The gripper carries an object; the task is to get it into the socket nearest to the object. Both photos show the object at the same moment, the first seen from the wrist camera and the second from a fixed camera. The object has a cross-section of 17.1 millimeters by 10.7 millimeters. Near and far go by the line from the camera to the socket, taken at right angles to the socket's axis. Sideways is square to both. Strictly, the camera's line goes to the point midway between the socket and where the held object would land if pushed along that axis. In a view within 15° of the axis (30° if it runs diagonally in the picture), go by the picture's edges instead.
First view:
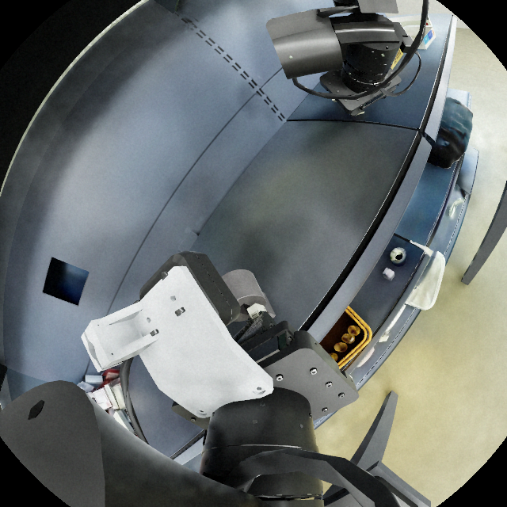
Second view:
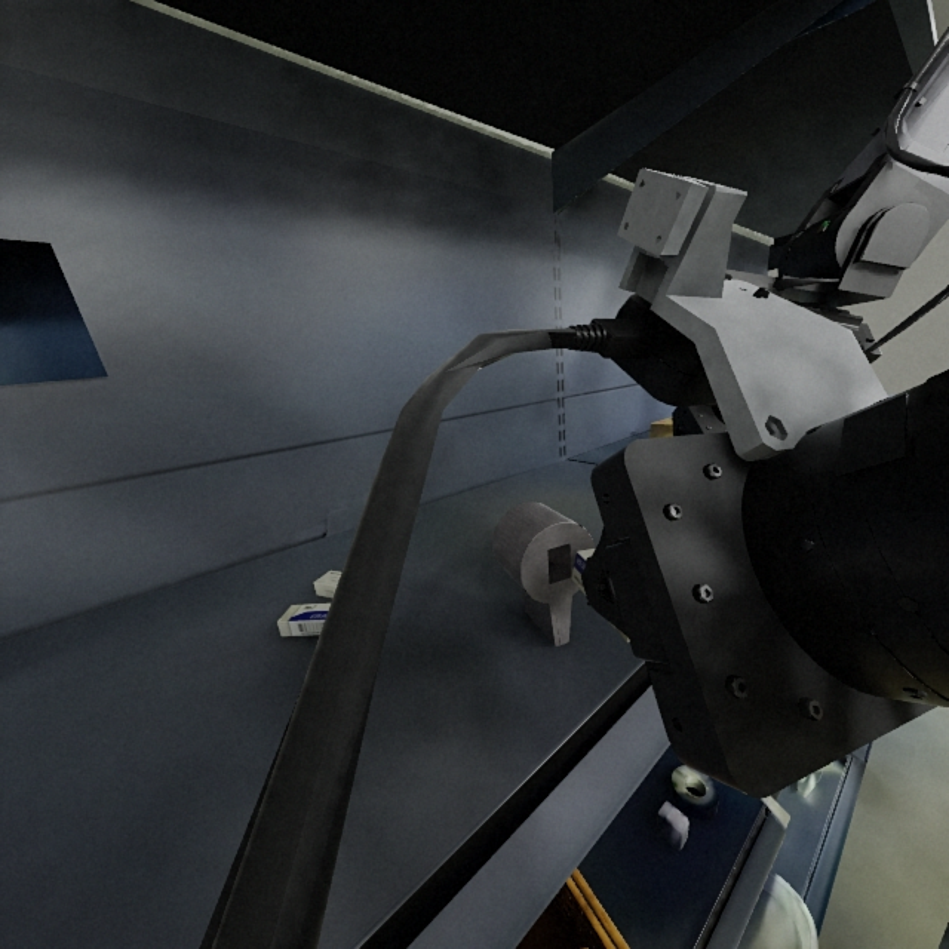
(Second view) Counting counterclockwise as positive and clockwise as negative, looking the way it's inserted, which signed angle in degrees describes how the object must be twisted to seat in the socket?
6°

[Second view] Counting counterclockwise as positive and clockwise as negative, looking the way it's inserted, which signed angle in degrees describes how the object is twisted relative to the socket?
-6°

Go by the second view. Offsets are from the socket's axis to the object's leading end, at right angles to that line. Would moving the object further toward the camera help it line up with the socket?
Yes

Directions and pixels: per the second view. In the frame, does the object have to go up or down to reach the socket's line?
It has to go down in the frame.

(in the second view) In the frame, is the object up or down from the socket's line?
It's up from the line in the frame.

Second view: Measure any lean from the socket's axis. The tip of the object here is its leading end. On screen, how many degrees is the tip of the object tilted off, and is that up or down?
8°, up

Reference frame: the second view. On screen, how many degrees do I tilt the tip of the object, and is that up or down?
8°, down

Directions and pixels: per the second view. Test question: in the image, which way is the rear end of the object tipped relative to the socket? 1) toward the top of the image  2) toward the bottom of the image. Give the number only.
2
